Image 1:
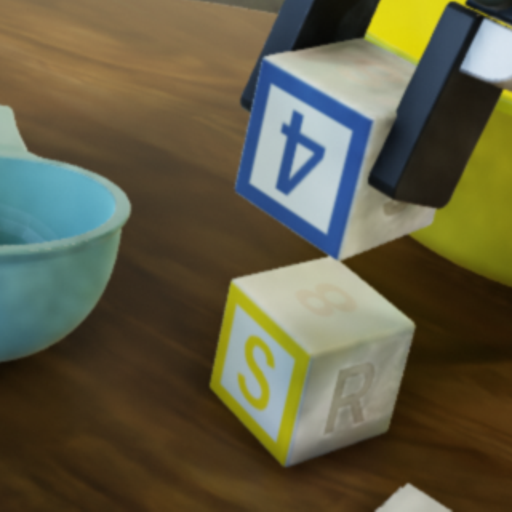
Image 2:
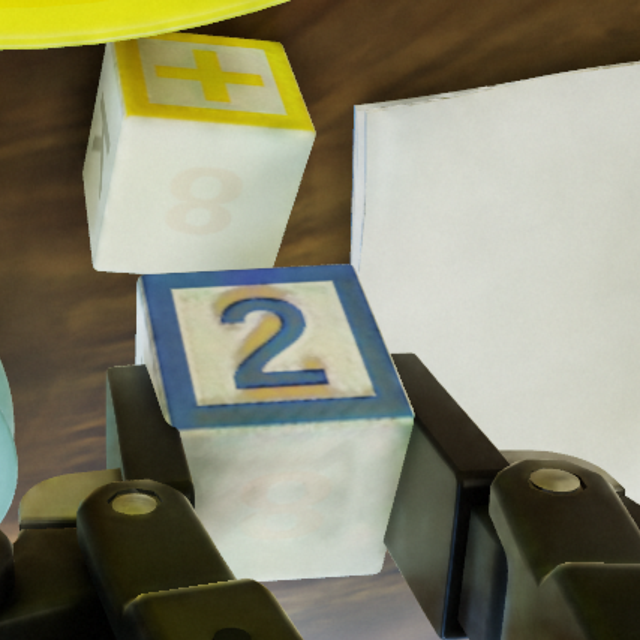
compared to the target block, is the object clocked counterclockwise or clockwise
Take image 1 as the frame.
counterclockwise
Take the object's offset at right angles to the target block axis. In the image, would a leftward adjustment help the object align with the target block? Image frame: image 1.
No
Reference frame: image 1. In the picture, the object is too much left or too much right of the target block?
Too much left
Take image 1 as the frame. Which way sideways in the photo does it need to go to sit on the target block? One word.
right
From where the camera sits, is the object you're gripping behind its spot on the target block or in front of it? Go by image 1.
In front
